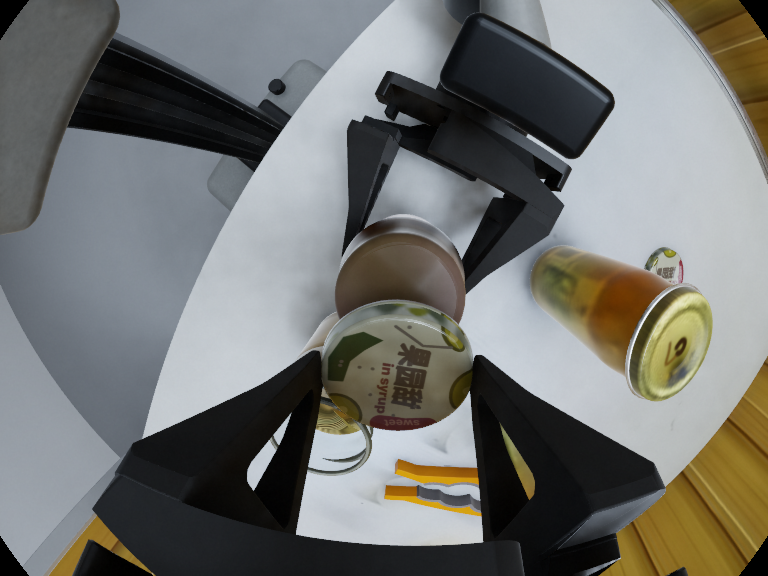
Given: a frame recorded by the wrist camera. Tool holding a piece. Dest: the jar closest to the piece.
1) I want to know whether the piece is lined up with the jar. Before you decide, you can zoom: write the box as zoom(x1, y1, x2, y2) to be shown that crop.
zoom(200, 150, 580, 530)
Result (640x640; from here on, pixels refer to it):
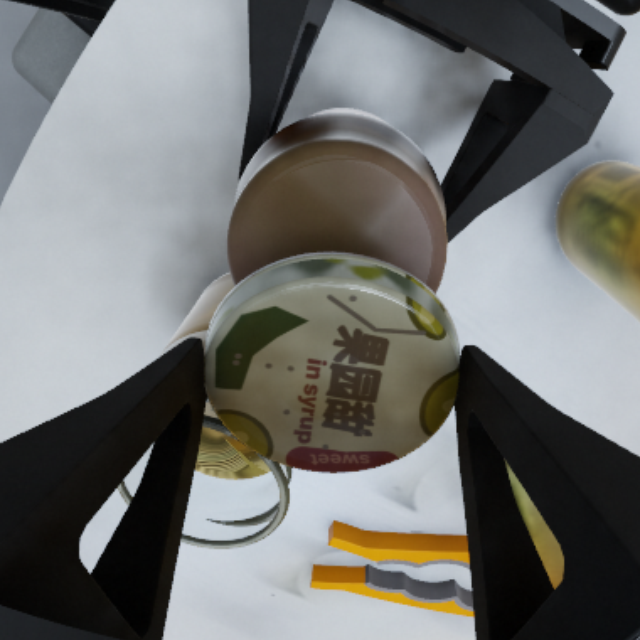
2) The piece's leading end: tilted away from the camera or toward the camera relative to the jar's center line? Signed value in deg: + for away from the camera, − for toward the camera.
-9
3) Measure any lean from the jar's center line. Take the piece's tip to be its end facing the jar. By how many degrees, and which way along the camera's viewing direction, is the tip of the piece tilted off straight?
9° toward the camera
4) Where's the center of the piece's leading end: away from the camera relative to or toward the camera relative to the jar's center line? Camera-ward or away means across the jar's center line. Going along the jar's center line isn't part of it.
Away
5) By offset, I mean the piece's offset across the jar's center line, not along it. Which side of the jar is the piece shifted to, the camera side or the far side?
The far side, 23.2 mm.
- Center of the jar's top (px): (336, 257)
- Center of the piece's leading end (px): (332, 364)
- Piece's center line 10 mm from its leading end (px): (330, 392)
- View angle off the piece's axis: 38°
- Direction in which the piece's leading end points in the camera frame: [0.06, -0.40, 0.91]
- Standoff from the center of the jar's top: 8.4 mm
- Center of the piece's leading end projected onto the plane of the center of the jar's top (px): (333, 348)
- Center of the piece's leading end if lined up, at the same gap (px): (335, 269)
